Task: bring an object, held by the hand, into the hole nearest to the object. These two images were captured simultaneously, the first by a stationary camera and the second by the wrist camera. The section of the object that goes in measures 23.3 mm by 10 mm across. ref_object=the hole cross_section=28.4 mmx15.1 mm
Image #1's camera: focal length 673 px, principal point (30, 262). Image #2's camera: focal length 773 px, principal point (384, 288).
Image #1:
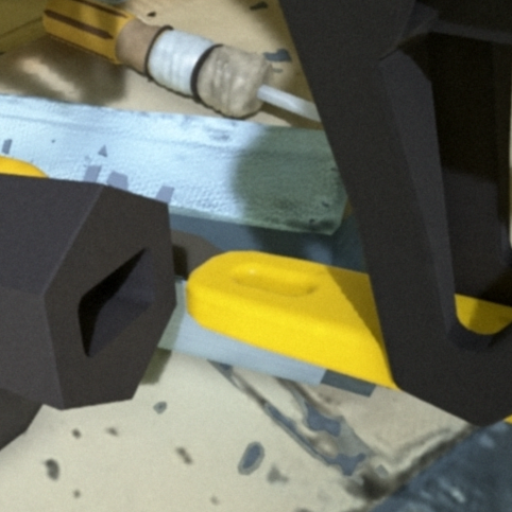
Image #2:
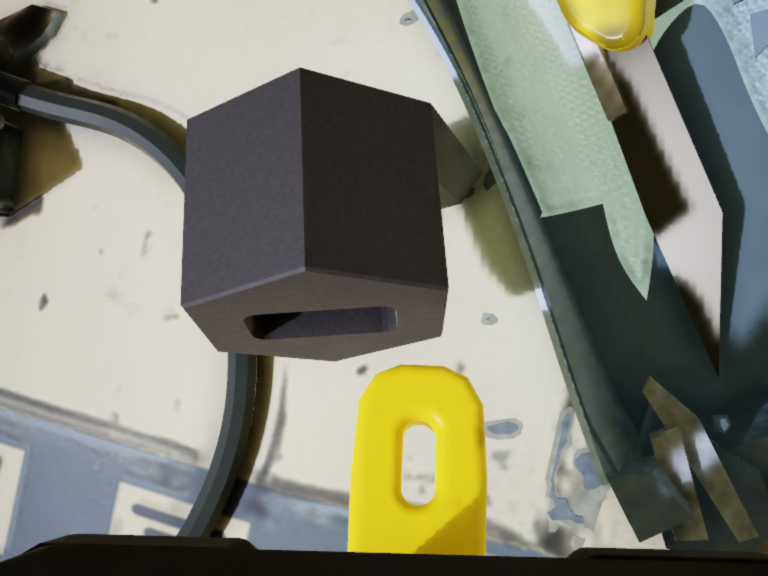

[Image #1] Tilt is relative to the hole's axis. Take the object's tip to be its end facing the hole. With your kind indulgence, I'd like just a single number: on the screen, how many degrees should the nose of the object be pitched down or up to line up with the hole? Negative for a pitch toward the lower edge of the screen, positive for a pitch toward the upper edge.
-4°

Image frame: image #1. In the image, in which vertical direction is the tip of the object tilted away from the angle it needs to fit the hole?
Up

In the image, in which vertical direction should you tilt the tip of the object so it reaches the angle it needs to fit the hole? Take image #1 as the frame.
Down

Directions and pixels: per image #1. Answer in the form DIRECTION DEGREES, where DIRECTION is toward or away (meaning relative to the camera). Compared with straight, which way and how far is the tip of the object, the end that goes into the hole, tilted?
away 5

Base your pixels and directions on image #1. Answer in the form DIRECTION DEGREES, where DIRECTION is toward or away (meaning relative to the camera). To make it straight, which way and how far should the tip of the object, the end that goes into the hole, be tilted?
toward 5

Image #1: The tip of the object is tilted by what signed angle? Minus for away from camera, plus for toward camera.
-5°

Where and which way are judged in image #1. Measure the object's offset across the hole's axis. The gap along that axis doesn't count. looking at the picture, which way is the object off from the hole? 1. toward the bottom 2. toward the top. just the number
2

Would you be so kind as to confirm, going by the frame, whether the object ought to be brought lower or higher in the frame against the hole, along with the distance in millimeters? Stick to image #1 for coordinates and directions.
Lower, 8 mm

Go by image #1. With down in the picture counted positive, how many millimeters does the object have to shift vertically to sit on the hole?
8 mm

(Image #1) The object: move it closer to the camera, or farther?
Closer

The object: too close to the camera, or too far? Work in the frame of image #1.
Too far

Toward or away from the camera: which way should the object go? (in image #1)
Toward the camera
